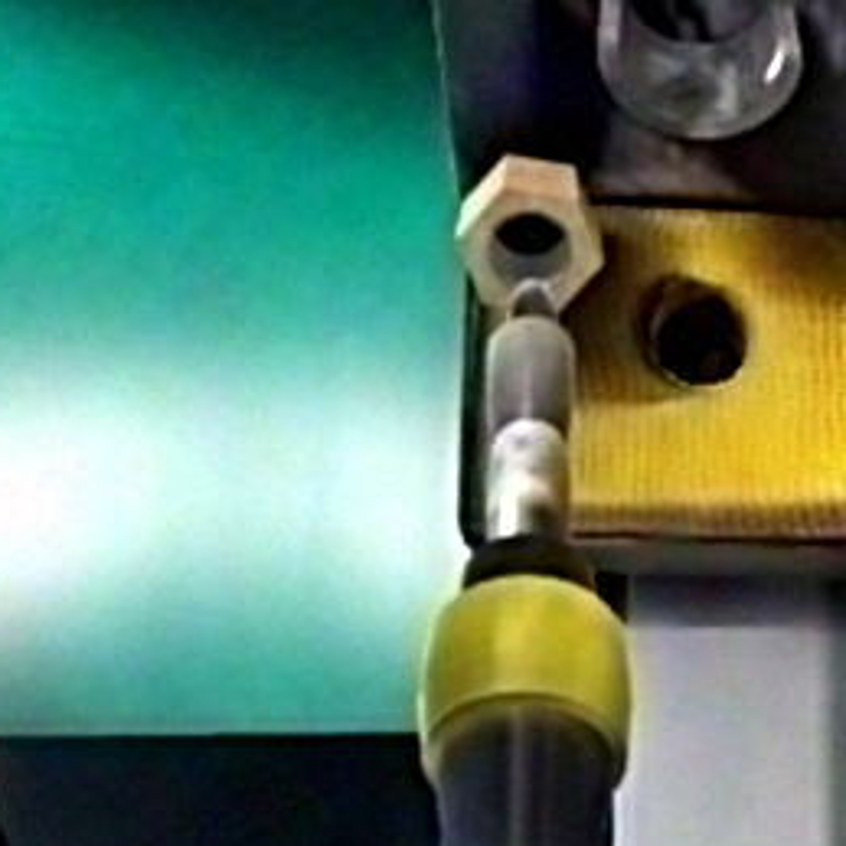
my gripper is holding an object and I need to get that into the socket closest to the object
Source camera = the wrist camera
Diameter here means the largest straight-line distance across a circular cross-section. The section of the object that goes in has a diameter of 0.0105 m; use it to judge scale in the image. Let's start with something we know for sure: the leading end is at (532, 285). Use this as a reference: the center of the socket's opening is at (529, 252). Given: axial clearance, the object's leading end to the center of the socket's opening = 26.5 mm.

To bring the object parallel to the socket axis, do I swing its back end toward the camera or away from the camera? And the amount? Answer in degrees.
toward, 14°
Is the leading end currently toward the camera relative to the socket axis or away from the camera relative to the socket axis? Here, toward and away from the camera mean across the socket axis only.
toward
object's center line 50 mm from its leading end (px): (528, 521)
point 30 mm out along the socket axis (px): (528, 310)
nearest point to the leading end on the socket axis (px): (528, 303)
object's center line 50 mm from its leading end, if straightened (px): (529, 423)
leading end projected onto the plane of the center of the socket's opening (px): (532, 235)
